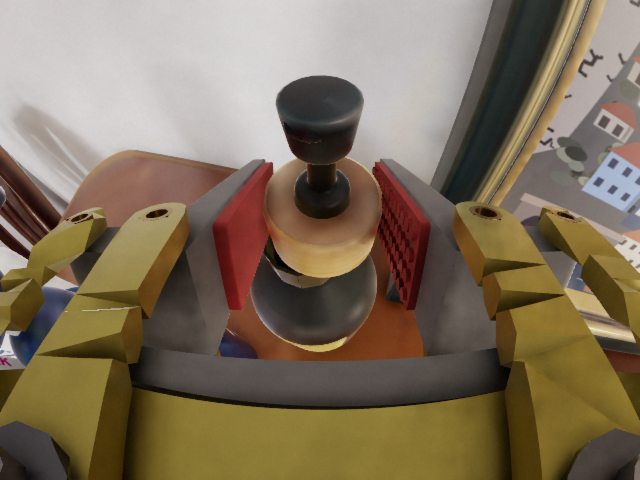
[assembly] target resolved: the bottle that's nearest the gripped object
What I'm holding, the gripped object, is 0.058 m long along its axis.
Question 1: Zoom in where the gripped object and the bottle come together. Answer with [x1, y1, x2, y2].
[180, 70, 460, 350]
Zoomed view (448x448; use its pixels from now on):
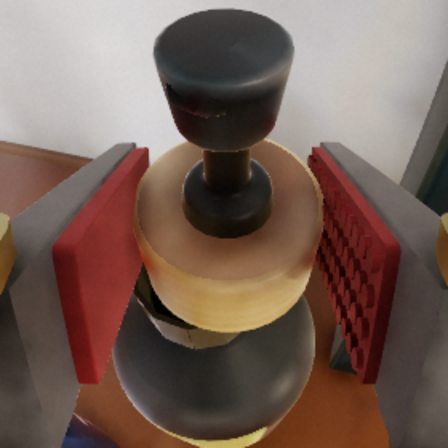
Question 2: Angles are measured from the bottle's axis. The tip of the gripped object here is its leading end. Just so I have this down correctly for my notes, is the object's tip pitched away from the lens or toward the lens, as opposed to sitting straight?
Toward
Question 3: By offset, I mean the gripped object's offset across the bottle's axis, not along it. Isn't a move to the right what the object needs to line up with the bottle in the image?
No
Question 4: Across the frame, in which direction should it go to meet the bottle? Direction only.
left
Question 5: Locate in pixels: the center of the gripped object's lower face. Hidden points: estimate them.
(229, 257)
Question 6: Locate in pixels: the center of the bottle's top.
(195, 264)
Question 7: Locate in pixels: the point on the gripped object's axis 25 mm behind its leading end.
(227, 190)
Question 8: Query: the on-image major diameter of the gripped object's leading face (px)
162
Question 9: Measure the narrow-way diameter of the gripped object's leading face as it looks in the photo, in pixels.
141
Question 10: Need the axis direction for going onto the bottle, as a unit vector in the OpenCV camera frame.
[0.04, 0.39, 0.92]
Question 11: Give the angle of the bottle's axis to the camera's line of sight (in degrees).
25
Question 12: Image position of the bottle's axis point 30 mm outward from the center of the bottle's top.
(179, 196)
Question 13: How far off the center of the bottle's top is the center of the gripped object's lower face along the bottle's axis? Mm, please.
3.4 mm
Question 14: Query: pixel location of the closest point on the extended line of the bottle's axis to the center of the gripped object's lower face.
(193, 258)
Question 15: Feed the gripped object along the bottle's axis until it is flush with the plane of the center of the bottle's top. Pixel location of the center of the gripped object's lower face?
(229, 263)
